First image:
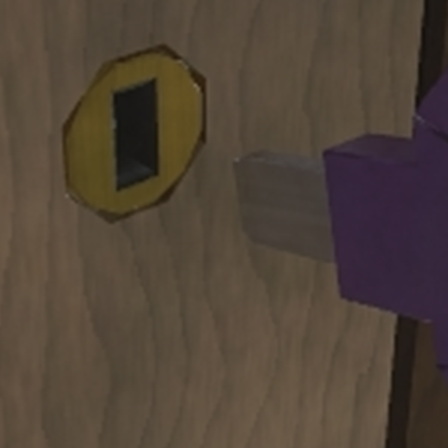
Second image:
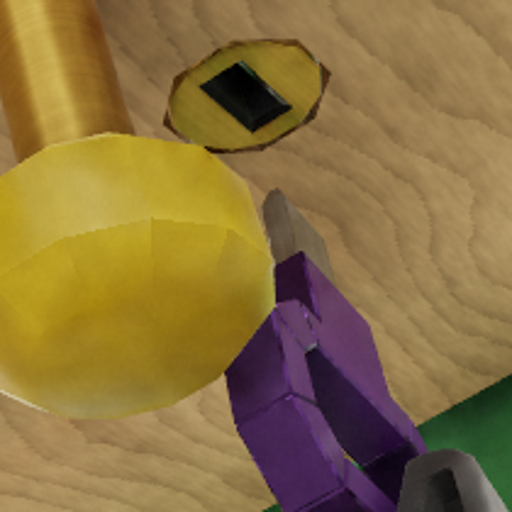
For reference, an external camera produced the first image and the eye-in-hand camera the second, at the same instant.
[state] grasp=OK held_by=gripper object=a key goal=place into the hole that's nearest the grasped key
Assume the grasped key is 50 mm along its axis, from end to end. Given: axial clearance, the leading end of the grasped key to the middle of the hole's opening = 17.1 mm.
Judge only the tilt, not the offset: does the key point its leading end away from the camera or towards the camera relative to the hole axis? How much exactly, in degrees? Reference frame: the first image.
Away, 8.9°
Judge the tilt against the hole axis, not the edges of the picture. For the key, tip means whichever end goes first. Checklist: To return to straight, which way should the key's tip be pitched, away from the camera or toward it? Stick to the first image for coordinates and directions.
The tip should be pitched 8.9° toward the camera.
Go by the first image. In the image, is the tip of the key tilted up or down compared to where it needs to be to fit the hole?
down
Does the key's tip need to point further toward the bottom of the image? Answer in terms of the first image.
No
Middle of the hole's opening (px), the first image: (135, 135)
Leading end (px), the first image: (241, 194)
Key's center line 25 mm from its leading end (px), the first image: (437, 232)
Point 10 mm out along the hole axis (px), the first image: (193, 169)
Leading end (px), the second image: (289, 210)
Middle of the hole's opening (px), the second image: (246, 98)
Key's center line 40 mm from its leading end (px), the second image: (358, 478)
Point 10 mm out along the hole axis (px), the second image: (269, 163)
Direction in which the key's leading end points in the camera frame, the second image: [-0.23, -0.68, 0.70]
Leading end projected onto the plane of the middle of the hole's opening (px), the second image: (248, 96)
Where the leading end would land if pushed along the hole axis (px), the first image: (138, 133)
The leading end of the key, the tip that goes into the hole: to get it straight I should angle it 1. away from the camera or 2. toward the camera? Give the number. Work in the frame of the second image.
2
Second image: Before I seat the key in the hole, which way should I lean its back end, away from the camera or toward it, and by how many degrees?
Away from the camera, by 15.0 degrees.
